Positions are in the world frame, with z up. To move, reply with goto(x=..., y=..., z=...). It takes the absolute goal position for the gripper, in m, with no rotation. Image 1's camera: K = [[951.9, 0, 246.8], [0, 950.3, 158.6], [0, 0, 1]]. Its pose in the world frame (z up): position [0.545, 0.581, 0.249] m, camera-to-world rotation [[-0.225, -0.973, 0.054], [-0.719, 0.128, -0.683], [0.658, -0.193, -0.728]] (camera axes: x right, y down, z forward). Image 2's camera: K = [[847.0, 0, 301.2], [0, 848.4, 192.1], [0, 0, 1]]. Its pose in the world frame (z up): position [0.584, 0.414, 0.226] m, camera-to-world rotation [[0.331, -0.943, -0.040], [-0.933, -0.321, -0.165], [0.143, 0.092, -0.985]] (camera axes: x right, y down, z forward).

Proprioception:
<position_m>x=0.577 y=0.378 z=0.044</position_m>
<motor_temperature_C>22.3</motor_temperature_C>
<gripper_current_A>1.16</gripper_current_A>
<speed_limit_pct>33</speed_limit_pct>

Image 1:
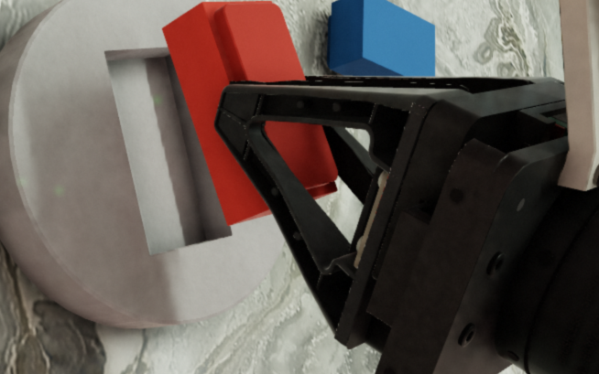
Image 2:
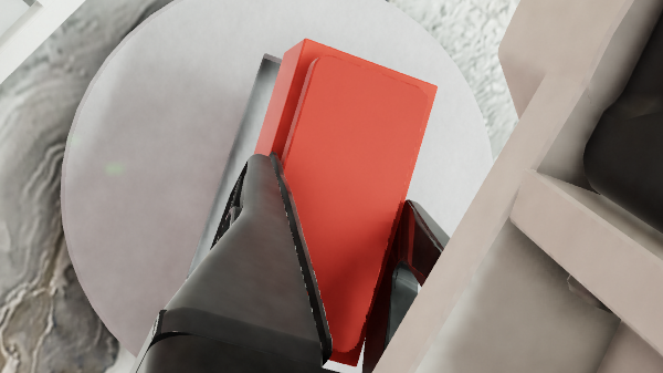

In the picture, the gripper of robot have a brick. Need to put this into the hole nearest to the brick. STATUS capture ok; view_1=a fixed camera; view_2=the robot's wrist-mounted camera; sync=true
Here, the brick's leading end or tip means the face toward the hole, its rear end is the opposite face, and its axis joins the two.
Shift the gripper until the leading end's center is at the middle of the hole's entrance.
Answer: goto(x=0.575, y=0.379, z=0.013)

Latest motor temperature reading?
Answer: 22.3 C
